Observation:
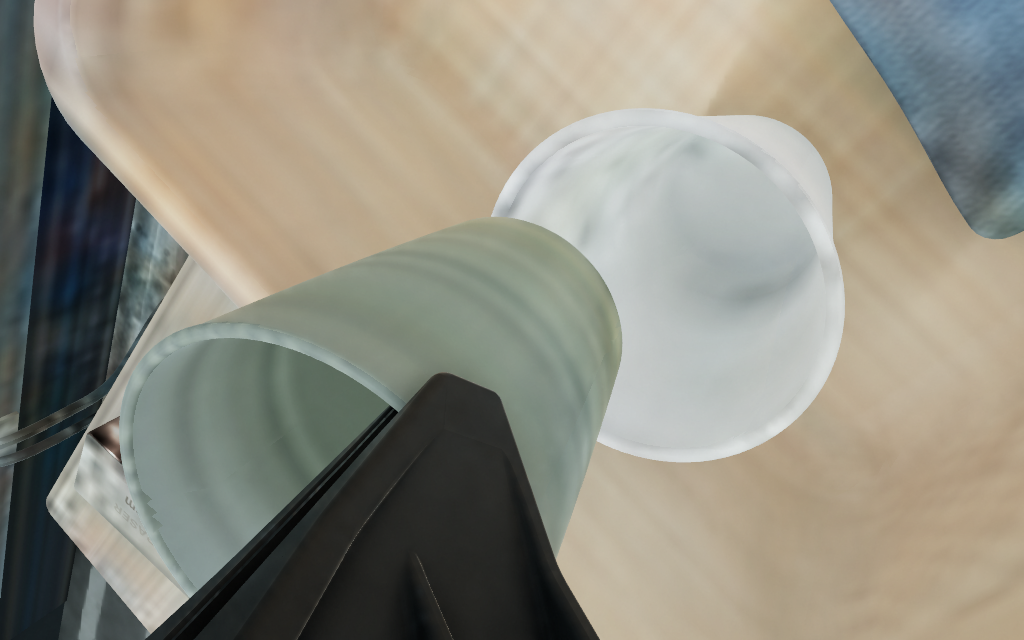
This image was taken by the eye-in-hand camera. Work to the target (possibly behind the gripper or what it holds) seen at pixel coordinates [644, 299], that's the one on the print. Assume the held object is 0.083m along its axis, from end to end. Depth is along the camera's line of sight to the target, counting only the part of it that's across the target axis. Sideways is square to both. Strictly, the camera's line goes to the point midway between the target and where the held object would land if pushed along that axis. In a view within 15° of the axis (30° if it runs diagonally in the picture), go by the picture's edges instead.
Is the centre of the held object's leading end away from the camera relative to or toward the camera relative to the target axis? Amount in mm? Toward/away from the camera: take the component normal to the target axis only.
Away, 22 mm
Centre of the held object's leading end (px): (517, 320)
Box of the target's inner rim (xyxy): [492, 124, 827, 452]
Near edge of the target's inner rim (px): (781, 187)
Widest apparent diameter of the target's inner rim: 352 px
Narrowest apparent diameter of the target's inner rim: 310 px
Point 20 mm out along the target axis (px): (612, 329)
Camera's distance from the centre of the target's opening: 20.0 cm
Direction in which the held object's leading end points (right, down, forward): [0.42, -0.43, 0.80]
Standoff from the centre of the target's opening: 14 mm
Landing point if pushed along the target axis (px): (543, 300)
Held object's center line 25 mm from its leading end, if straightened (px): (463, 361)
